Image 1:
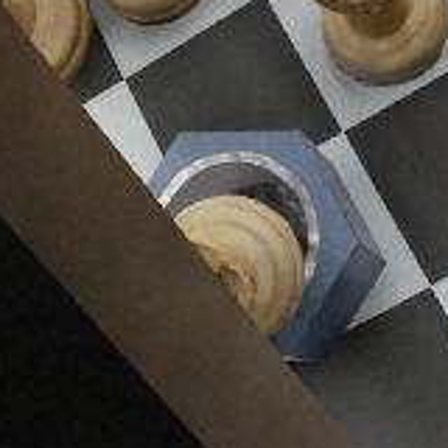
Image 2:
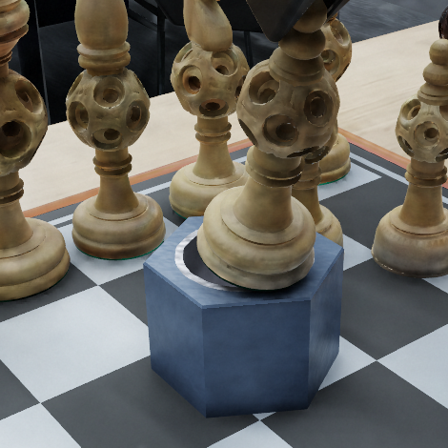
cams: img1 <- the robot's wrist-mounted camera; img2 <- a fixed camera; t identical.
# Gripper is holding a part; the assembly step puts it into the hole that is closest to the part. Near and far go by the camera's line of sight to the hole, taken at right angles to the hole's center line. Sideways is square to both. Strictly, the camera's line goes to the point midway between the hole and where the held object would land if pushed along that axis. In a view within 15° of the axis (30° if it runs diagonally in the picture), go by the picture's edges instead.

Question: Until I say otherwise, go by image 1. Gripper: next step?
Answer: Tilt the part's rear end 10.4° toward the top of the picture and 12.1° to the far side, pivoting on its leading end. Move the part 5.6 mm toward the top of the picture and 4.1 mm to the far side. Then push it straight in.
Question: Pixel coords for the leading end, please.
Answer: (230, 271)
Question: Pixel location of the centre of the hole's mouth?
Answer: (231, 239)
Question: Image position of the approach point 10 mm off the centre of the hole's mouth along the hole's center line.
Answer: (215, 232)
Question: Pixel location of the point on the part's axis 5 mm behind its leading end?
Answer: (225, 274)
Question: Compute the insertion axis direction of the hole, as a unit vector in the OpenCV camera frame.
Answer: [0.34, 0.18, 0.92]
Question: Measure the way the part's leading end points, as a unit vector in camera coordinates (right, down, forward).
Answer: [0.23, -0.07, 0.97]
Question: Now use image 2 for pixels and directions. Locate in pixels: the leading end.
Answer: (255, 249)
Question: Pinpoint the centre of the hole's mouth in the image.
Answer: (244, 254)
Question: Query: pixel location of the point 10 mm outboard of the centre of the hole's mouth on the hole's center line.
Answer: (244, 218)
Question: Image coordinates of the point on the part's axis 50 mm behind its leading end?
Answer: (292, 72)
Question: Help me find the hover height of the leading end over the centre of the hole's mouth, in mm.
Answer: 5.1 mm
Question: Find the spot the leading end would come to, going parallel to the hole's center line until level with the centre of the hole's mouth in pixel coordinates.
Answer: (255, 267)
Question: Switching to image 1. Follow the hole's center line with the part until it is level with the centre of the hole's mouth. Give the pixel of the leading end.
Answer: (238, 274)
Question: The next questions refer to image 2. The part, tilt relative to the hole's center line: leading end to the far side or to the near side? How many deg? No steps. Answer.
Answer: Far side, 13.3°
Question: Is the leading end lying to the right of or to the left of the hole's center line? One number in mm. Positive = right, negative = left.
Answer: 2.6
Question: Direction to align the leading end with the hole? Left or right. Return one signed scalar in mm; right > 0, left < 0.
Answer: -2.6
